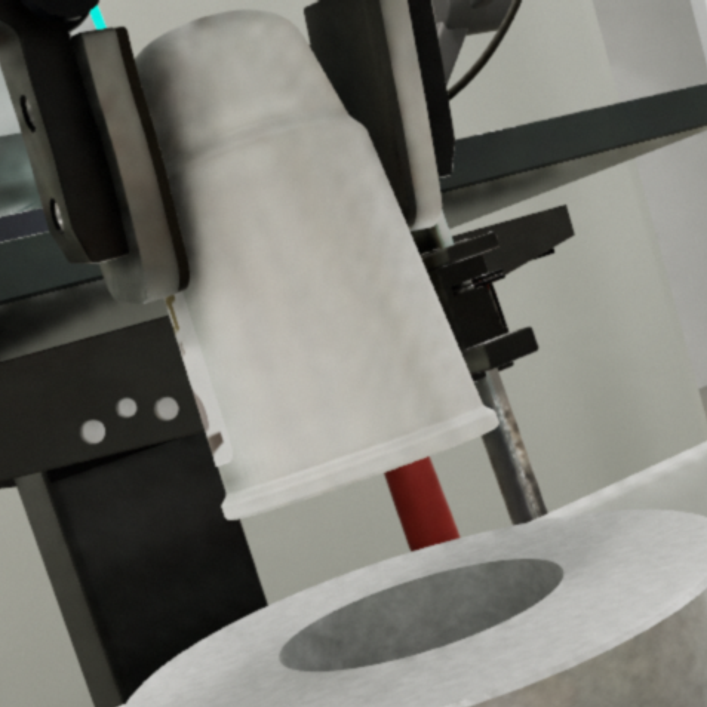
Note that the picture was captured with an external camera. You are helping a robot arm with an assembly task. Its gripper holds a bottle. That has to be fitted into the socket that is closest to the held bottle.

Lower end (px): (363, 472)
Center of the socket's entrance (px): (420, 611)
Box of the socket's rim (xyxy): [278, 558, 563, 671]
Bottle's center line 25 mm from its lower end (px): (310, 321)
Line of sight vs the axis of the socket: 76 deg
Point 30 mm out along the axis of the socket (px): (363, 430)
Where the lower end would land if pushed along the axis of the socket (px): (407, 613)
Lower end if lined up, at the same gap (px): (376, 469)
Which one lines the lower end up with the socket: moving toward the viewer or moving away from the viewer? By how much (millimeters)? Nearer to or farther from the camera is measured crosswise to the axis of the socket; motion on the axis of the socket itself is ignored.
Toward, 1.2 mm
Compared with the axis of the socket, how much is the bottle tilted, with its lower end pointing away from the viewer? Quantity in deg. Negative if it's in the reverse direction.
-4
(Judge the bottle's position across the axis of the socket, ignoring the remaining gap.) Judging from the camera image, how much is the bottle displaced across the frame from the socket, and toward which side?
2.0 mm toward the left
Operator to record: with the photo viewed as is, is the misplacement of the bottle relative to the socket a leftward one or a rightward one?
Leftward
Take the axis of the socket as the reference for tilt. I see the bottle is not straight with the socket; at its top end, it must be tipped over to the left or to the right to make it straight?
It must be tipped to the right.
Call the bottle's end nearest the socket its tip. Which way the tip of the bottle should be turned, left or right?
It should be turned to the left.
